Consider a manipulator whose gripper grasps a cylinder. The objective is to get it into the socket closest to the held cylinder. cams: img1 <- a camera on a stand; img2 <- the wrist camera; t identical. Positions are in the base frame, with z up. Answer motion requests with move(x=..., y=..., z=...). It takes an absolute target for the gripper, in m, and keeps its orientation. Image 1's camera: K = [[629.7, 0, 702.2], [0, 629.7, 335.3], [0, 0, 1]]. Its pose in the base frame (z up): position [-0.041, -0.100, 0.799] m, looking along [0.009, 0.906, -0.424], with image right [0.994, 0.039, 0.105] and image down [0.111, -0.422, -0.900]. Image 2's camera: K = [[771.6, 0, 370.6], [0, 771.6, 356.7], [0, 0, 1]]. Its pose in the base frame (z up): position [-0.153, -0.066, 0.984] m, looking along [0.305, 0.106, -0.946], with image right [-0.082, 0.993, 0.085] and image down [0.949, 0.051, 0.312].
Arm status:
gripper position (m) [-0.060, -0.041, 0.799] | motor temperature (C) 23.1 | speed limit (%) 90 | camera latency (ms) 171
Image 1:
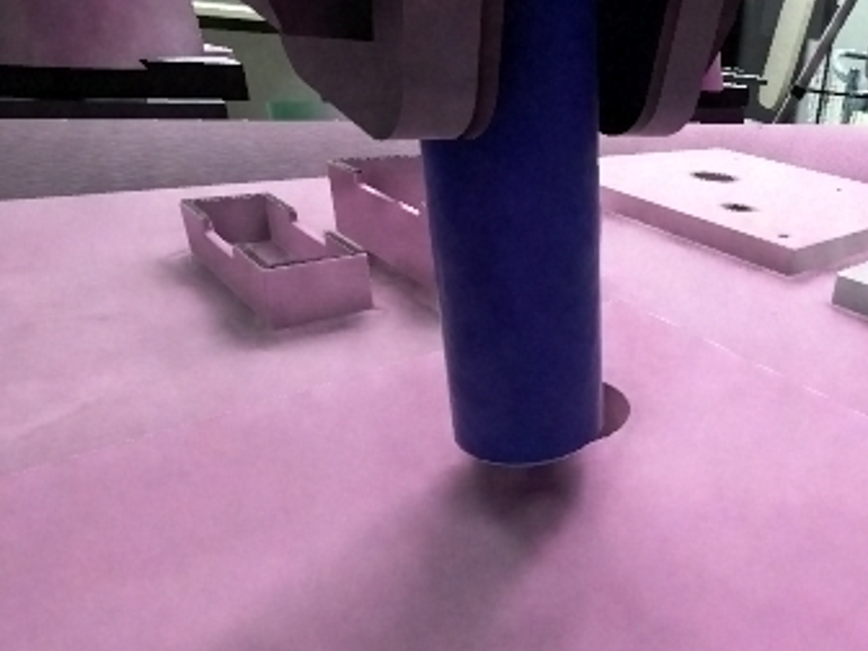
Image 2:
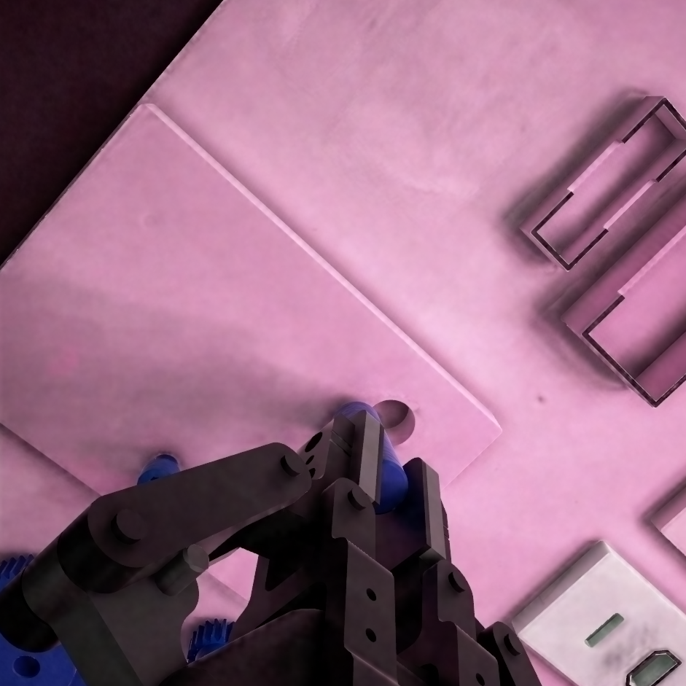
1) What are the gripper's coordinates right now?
[-0.060, -0.041, 0.799]

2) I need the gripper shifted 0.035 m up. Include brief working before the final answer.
Now at [-0.060, -0.041, 0.799]
Move by [0.000, 0.000, 0.035]
x: -0.060 + 0.000 = -0.060
y: -0.041 + 0.000 = -0.041
z: 0.799 + 0.035 = 0.834
Final answer: move(x=-0.060, y=-0.041, z=0.834)

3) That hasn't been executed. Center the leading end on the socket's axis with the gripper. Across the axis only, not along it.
move(x=-0.059, y=-0.029, z=0.799)
